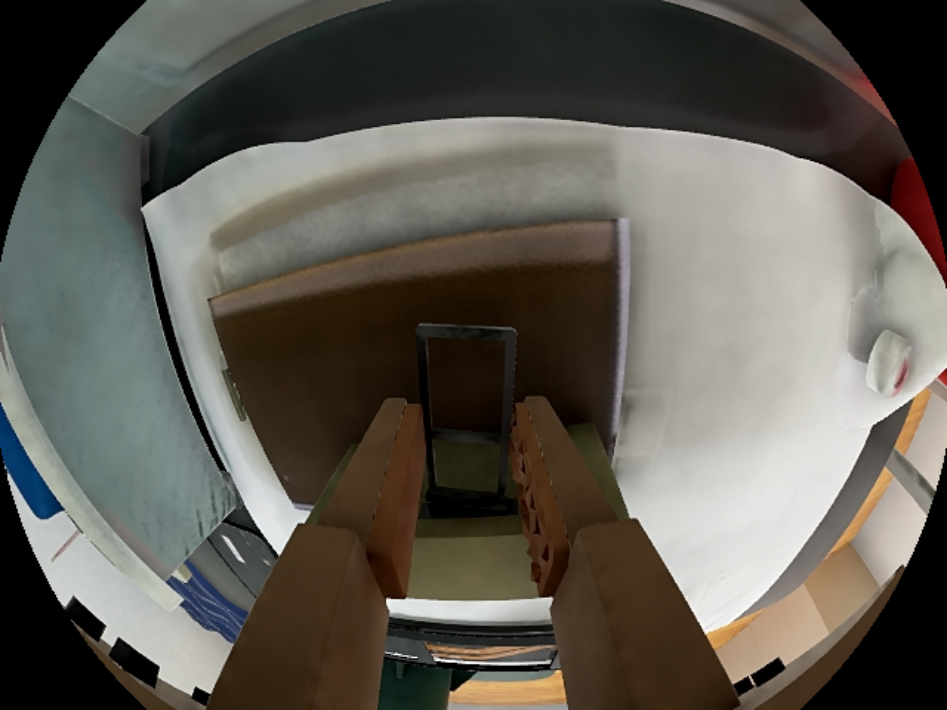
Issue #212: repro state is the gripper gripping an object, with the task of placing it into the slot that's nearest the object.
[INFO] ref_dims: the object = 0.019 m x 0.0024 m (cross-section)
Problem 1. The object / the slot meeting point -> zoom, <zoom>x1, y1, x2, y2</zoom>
<zoom>320, 330, 600, 610</zoom>
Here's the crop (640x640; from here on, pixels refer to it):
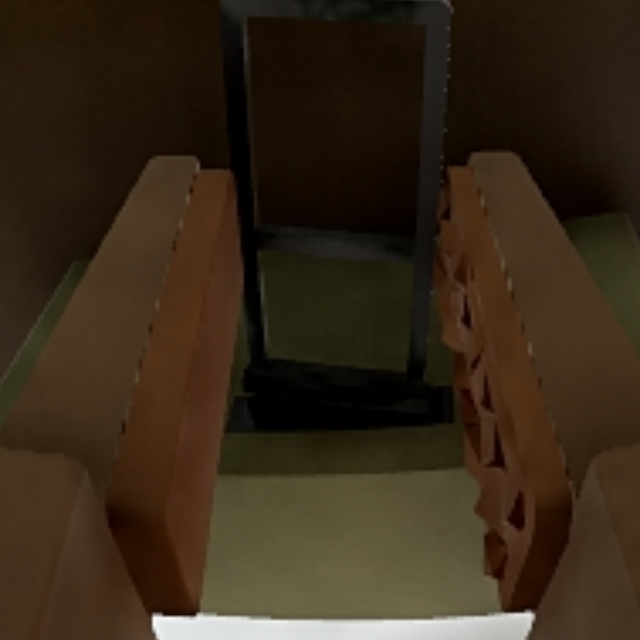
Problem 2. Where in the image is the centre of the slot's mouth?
[339, 411]
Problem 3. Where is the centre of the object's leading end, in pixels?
[336, 396]
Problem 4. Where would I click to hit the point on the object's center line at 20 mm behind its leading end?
[334, 243]
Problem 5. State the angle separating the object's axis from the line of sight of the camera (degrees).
41.8
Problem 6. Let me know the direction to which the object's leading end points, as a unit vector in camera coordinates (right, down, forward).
[0.00, 0.92, 0.39]
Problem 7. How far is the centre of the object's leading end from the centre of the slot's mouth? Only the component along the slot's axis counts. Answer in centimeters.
0.2 cm
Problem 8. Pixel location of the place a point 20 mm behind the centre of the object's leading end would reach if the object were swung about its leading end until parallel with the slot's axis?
[296, 241]
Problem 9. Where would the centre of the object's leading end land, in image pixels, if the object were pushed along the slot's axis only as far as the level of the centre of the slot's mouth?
[340, 411]
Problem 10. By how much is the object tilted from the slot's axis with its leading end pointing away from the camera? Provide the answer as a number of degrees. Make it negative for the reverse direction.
3.5
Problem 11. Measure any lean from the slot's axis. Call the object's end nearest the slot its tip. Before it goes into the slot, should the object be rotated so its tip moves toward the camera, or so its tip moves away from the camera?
It should be rotated so its tip moves toward the camera.
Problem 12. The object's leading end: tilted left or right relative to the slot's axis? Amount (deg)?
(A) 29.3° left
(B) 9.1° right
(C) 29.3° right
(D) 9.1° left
D
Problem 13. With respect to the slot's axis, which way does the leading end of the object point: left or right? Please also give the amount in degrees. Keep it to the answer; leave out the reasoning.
9.1° left
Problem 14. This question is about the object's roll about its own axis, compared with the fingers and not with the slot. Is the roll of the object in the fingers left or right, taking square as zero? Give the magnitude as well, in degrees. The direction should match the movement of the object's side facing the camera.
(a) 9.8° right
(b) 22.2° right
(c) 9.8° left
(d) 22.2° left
c
